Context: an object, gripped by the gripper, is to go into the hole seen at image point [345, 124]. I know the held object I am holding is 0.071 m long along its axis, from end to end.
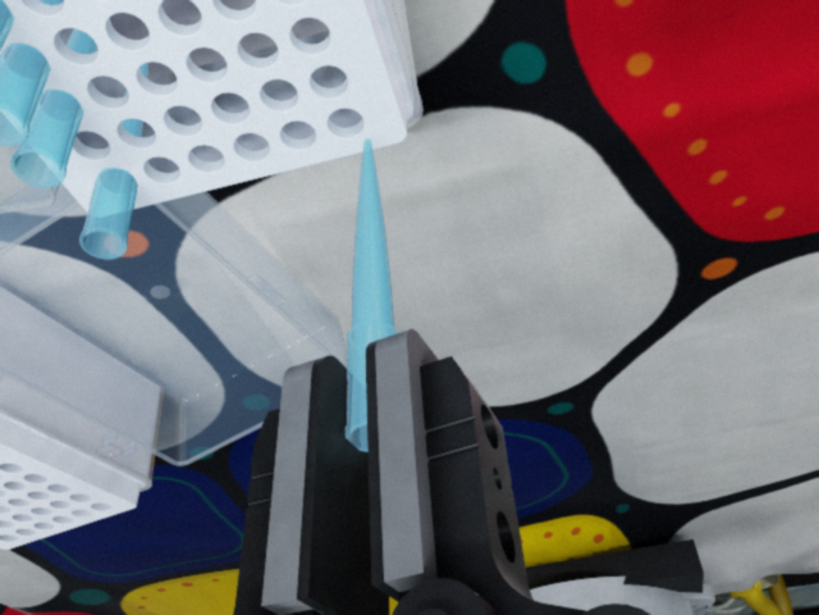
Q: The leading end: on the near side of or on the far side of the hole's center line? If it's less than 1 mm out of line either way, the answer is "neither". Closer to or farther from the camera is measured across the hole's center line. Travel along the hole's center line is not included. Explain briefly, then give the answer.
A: Leading end at [367, 141], hole at [345, 124]
Gap along the axis ≈ 3.3 mm
Pushed straight in, it lands at [367, 131]
Its miss has a component of 7.6 px to the far side
Scale that way ≈ 3.83 px/mm
Offset = 7.6 / 3.83 = 2.0 mm
Answer: Far side

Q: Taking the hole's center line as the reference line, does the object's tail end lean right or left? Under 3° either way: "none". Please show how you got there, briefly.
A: Leading end at [367, 141]
50 mm back along its center line: [373, 327]
If it were straight, that would be at [377, 332]
The difference has a component of 4.0 px left
At about 5.96 px/mm, that's 4.0 / 5.96 = 0.7 mm
Its tail end leans asin(0.7 / 50) = 1° that way, so its leading end points right
Answer: none

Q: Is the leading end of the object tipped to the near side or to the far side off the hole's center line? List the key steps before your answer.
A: If it were straight, the object would be seen about 39° from end-on
It's seen about 37° from end-on
Its tail end leans 39 - 37 = 2° to the near side, so its leading end points to the far side
Answer: Far side

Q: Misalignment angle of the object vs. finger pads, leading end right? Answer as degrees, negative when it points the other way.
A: -1
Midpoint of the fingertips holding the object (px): [377, 415]
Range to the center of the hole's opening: 16.1 cm
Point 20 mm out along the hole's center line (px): [347, 188]
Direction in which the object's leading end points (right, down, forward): [-0.05, -0.77, 0.64]
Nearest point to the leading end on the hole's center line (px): [345, 134]
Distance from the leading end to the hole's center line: 4.9 mm
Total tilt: 2°
